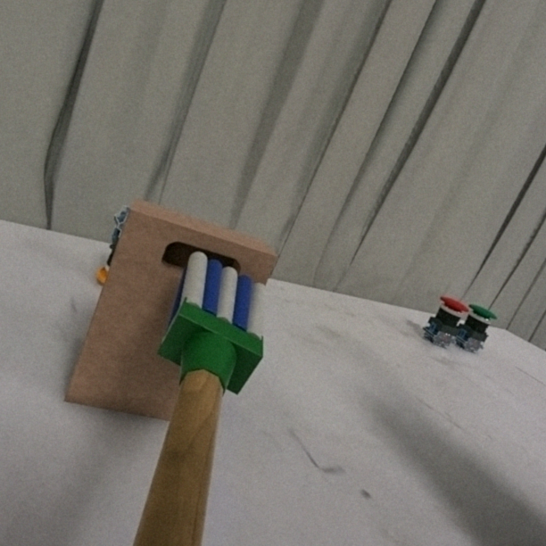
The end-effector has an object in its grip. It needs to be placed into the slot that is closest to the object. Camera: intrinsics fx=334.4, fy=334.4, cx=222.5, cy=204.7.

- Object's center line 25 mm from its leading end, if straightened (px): (235, 305)
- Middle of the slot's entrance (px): (201, 266)
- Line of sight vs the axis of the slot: 23°
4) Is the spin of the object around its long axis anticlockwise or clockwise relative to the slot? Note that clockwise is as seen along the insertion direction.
Clockwise
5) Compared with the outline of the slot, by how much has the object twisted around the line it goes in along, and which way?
Clockwise, 6°.
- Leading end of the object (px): (225, 280)
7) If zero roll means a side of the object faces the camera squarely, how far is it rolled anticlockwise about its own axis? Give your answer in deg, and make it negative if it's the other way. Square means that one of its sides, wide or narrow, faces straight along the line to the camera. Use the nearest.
-16
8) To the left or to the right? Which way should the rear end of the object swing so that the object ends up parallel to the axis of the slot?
Right
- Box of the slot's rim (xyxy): [160, 242, 240, 289]
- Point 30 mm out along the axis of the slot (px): (207, 290)
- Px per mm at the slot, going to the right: 1.8
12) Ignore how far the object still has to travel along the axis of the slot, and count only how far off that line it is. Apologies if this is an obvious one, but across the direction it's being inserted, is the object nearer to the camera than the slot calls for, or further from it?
further
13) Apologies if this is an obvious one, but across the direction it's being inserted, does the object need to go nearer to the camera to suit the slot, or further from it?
nearer
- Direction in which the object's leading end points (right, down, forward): [0.11, -0.27, 0.96]
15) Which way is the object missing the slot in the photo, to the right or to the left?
It's missing it to the right.
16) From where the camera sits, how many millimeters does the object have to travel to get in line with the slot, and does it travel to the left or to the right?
9 mm, to the left
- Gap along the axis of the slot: 19 mm
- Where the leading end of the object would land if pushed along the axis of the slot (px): (219, 265)
